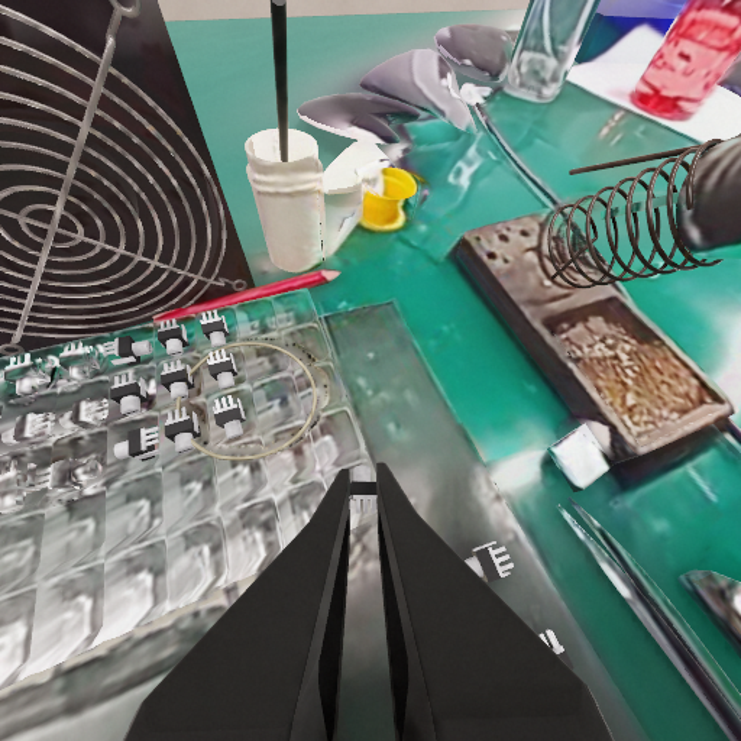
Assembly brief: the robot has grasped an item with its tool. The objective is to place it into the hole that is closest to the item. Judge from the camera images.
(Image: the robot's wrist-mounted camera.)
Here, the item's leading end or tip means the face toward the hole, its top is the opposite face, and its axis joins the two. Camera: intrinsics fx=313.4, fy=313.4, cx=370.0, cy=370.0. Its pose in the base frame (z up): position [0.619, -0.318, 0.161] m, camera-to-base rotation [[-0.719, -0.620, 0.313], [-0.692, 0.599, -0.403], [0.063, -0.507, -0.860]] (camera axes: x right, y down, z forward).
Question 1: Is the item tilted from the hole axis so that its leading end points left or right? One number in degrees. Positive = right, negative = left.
-11
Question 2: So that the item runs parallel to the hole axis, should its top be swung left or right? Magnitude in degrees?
11° left
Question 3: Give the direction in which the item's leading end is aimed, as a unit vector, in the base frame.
[0.12, 0.15, -0.98]
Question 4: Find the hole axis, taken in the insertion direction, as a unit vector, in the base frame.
[0.00, 0.00, -1.00]
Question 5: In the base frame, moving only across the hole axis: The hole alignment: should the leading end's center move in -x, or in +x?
+x
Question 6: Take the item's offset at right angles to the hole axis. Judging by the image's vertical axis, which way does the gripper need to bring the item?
Up
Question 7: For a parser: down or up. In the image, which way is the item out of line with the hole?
down
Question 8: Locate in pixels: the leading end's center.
(359, 493)
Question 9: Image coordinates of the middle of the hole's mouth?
(354, 489)
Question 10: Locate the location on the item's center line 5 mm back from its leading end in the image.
(362, 490)
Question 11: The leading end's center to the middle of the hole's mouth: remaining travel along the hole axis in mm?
Hard to tell when looking along the axis: probably 0 to 10 mm. A look from the side would settle it.
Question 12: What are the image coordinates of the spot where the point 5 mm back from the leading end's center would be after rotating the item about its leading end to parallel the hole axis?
(360, 491)
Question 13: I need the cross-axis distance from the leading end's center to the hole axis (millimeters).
2.9
